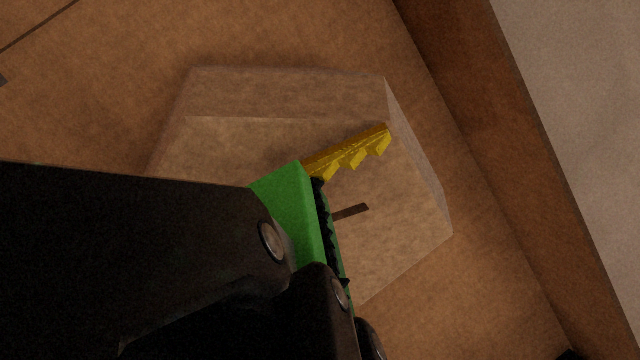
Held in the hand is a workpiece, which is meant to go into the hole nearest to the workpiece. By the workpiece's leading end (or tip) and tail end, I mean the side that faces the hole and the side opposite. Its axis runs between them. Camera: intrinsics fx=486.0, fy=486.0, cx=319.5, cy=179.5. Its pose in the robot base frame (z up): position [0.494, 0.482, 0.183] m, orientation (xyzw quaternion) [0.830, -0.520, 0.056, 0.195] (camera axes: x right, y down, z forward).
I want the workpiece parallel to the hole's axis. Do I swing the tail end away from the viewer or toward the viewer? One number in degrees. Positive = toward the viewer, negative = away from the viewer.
-11
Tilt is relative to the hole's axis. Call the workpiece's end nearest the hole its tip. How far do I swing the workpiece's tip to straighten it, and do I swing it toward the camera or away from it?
11°, toward the camera
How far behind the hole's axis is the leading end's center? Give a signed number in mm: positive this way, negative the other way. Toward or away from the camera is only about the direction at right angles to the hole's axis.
-31.2
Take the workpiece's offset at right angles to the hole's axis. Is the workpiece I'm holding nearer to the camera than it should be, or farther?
It's nearer than it should be.
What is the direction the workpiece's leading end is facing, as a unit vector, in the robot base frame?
[0.40, -0.08, -0.91]
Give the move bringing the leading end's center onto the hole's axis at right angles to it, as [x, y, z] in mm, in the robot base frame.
[-23.0, -14.5, -15.4]
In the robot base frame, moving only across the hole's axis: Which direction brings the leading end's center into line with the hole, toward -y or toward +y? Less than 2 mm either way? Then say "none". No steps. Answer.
-y
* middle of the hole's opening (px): (290, 232)
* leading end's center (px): (295, 168)
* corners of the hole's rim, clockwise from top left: (219, 252), (364, 201), (369, 209), (226, 258)
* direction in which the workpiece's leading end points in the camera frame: [-0.02, -0.57, 0.82]
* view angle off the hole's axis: 52°
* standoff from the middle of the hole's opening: 4.4 mm
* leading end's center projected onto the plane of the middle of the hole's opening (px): (296, 156)
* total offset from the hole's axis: 31.2 mm
